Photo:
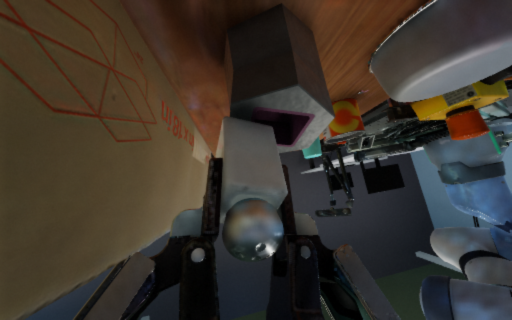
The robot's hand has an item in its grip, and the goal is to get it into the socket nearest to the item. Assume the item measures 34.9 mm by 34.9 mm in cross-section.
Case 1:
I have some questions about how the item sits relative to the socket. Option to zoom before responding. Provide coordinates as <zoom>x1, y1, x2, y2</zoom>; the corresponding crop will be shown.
<zoom>160, 80, 390, 310</zoom>
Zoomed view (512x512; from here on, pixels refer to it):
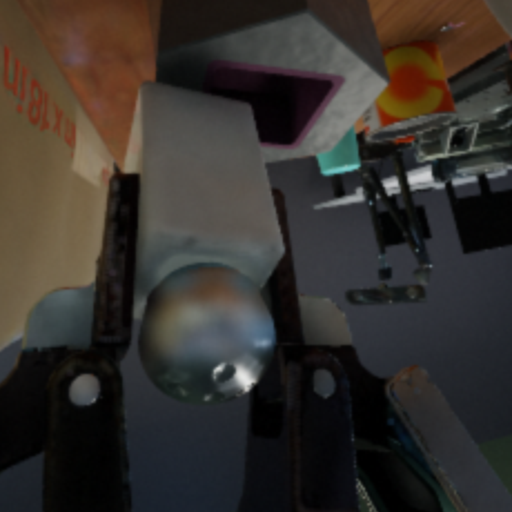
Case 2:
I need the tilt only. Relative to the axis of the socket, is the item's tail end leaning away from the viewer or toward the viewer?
Toward
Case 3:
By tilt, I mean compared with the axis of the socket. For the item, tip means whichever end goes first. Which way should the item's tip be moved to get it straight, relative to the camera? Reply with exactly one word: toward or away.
toward
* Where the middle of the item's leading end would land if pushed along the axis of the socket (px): (185, 111)
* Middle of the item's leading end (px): (185, 137)
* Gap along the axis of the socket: 10.5 mm
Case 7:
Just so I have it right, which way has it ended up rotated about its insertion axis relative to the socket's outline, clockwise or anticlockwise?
Clockwise
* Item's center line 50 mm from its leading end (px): (198, 259)
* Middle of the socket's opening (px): (260, 111)
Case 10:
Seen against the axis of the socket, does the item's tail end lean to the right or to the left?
Right
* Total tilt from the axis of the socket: 24 degrees
